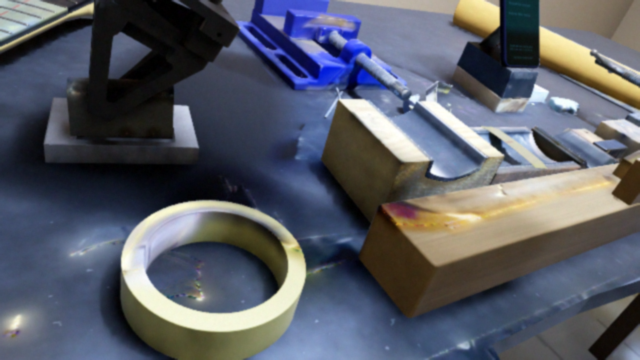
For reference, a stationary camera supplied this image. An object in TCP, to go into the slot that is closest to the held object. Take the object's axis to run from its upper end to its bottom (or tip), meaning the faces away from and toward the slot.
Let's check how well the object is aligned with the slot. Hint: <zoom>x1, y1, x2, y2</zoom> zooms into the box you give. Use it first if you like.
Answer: <zoom>20, 10, 230, 220</zoom>
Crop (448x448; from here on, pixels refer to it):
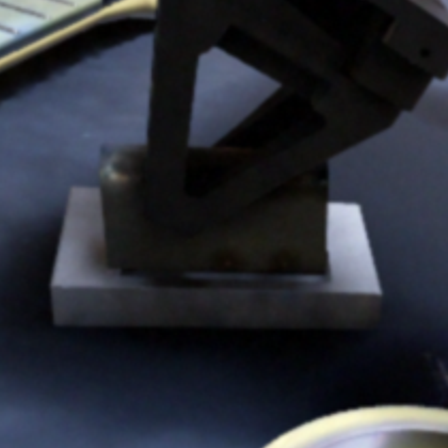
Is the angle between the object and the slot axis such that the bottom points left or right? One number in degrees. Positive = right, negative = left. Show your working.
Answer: Bottom at (221, 255)
30 mm back along its center line: (219, 167)
If it were straight, that would be at (222, 170)
The difference has a component of 3.7 px left
At about 3.57 px/mm, that's 3.7 / 3.57 = 1.0 mm
Its upper end leans asin(1.0 / 30) = 2° that way, so its bottom points right
Answer: 2
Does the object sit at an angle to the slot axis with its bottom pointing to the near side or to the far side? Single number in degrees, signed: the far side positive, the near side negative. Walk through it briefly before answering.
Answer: If it were straight, the object would be seen about 60° from end-on
It's seen about 63° from end-on
Its upper end leans 63 - 60 = 3° to the far side, so its bottom points to the near side
Answer: -3
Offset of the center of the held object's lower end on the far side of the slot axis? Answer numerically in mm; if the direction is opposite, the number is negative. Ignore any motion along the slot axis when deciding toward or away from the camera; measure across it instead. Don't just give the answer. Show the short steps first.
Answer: Bottom at (221, 255), slot at (227, 262)
Gap along the axis ≈ 3.2 mm
Pushed straight in, it lands at (221, 264)
Its miss has a component of 2.7 px to the near side
Scale that way ≈ 1.59 px/mm
Offset = 2.7 / 1.59 = 1.7 mm
Answer: -1.7
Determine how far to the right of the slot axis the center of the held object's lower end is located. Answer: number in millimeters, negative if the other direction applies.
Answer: -1.7
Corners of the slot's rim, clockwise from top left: (116, 241), (328, 250), (334, 282), (112, 275)
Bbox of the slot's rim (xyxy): [112, 241, 334, 282]
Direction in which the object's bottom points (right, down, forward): [-0.19, 0.84, 0.50]
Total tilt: 4°
